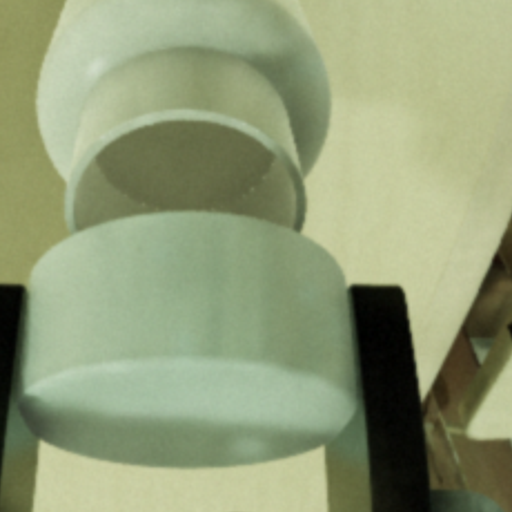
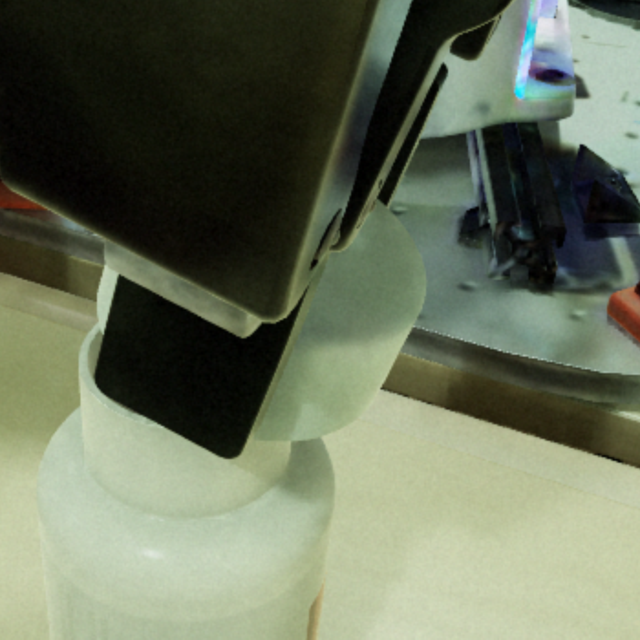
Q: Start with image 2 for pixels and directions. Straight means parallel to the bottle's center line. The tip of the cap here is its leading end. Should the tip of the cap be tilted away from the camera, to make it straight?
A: No

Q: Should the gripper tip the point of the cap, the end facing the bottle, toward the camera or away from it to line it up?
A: Toward the camera

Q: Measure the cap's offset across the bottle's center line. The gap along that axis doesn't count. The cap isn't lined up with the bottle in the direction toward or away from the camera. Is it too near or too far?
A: Too near

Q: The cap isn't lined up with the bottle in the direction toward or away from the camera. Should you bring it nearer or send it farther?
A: Farther

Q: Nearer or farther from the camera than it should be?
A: nearer

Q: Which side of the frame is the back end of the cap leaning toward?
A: Right

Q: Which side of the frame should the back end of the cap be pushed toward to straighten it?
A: Left

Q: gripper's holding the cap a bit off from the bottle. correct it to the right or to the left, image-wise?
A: to the left
